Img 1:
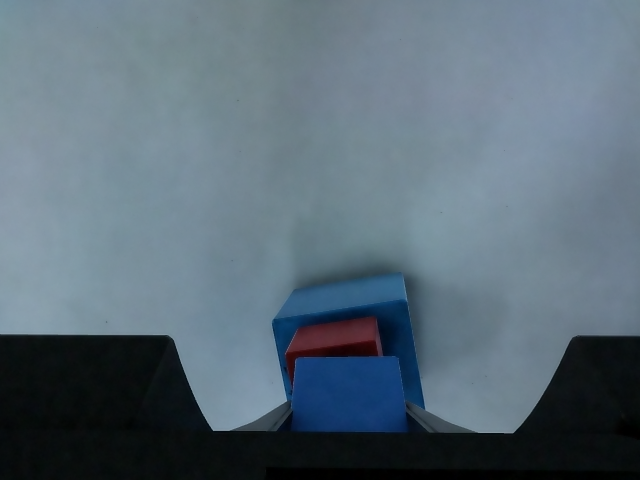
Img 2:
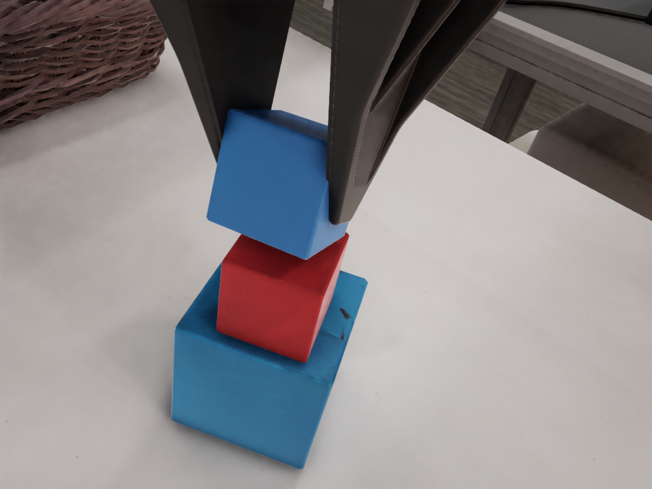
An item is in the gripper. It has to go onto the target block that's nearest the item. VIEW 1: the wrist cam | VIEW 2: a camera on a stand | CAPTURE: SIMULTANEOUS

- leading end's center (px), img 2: x=279, y=228

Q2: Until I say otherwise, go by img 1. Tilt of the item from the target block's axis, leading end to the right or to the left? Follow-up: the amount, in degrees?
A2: left, 7 degrees

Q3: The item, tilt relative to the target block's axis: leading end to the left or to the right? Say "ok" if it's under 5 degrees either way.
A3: left
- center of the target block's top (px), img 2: x=290, y=246
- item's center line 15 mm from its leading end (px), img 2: x=292, y=176

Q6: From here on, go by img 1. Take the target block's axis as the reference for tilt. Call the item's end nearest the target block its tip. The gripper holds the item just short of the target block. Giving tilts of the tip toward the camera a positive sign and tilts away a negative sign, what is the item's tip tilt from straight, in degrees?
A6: +19°

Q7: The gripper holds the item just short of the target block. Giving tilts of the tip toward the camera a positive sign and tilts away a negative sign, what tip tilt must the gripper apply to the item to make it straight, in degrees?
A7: -19°
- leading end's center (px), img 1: x=347, y=393
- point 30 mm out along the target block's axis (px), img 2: x=308, y=154

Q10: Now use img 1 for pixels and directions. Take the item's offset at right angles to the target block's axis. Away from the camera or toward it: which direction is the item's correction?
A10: Away from the camera.

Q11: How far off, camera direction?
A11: 2.8 mm too close to the camera.
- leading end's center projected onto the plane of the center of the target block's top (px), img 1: x=348, y=386
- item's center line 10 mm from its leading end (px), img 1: x=347, y=419

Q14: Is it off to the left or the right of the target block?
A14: right

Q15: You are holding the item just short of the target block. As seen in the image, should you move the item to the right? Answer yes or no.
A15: No
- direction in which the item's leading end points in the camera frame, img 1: [0.03, -0.47, 0.88]

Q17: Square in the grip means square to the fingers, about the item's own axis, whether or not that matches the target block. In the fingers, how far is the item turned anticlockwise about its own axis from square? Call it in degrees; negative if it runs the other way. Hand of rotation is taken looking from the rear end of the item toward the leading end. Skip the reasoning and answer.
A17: 1

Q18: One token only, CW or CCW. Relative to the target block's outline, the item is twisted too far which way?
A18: CW
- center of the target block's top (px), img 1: x=338, y=392
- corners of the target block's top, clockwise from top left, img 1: x=283, y=353, x=375, y=339, x=392, y=432, x=302, y=443
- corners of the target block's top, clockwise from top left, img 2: x=261, y=202, x=350, y=232, x=323, y=297, x=220, y=261
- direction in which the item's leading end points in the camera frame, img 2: [-0.27, 0.91, 0.32]
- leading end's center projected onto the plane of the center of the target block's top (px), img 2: x=276, y=245

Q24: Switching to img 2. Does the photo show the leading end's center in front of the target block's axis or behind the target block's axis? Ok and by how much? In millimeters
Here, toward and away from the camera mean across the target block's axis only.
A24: in front, 0.9 mm
